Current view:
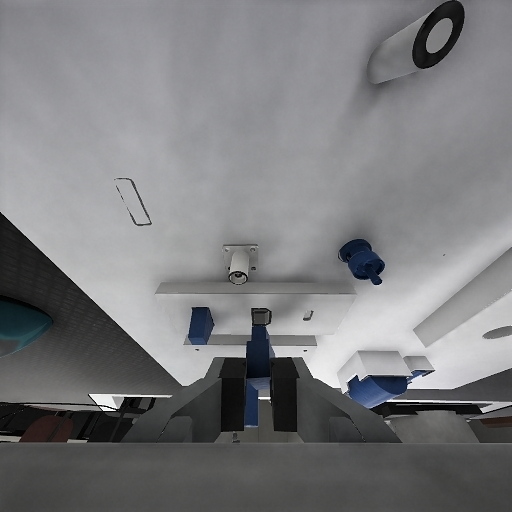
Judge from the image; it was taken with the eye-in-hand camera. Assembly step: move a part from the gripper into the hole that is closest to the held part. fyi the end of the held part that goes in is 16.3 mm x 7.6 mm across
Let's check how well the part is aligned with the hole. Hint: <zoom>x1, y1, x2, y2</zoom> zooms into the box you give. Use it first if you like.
<zoom>200, 250, 340, 390</zoom>
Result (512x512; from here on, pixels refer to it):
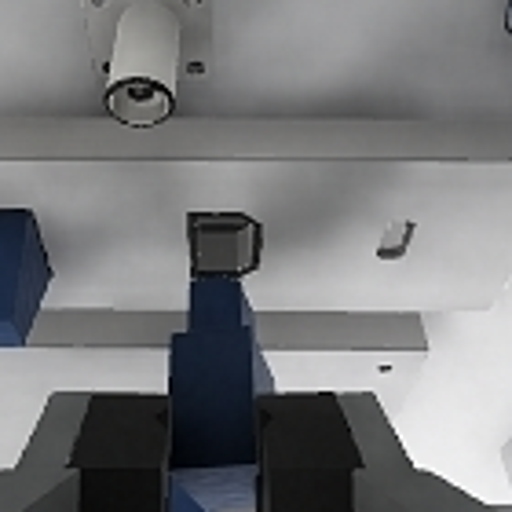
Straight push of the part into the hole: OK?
Not yet. Twist the part 14° clockwise, as seen from its tail end. Then slide it straight in.
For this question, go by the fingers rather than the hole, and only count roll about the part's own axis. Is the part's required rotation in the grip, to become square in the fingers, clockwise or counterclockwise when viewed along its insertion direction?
Clockwise
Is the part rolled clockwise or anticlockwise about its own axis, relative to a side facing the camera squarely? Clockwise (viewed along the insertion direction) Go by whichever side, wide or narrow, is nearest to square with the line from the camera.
Anticlockwise
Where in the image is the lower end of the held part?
(224, 301)
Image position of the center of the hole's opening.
(225, 247)
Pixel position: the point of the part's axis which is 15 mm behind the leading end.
(227, 405)
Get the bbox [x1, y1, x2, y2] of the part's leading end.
[189, 275, 254, 324]
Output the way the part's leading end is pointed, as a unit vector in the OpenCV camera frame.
[0.00, -0.64, 0.77]
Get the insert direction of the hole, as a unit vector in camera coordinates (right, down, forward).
[0.01, -0.63, 0.77]
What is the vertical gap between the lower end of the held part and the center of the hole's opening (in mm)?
9.7
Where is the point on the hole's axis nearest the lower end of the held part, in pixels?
(226, 302)
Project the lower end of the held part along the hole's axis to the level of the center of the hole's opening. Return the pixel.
(223, 246)
